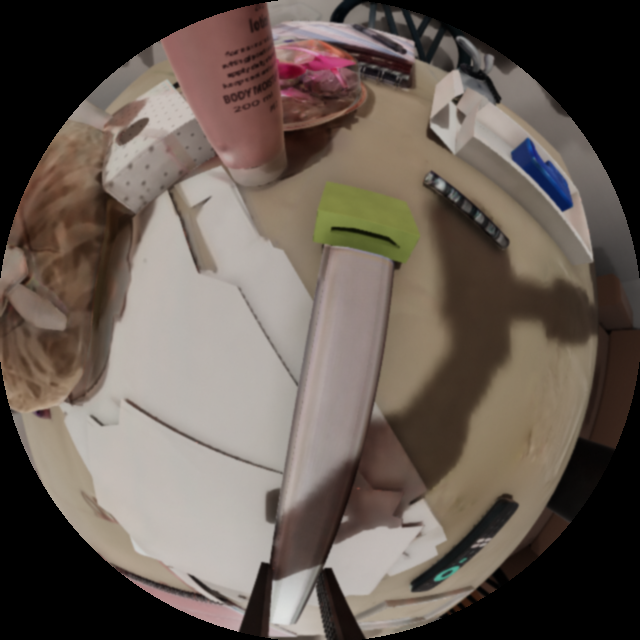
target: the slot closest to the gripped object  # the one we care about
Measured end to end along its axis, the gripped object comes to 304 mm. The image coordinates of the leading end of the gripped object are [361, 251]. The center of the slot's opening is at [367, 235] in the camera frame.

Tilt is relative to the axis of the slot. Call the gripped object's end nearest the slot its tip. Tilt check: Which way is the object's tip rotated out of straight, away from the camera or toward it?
The tip is rotated 27° toward the camera.

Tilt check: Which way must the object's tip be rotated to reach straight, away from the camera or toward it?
The tip must be rotated 27° away from the camera.

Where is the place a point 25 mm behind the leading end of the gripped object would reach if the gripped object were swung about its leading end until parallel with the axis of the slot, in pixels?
[361, 296]

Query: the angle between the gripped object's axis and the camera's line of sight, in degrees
65

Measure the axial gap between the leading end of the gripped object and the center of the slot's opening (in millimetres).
10.5

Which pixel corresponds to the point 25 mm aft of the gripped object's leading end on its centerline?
[352, 310]

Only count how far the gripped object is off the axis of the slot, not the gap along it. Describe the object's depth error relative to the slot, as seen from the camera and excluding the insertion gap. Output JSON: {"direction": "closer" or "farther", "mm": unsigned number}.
{"direction": "farther", "mm": 1.1}

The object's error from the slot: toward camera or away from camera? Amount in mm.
Away from camera, 1.1 mm.

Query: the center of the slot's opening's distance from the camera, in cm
10.2 cm

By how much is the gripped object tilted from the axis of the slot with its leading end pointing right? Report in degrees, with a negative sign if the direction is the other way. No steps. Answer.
+8

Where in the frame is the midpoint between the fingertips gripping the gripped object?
[295, 578]
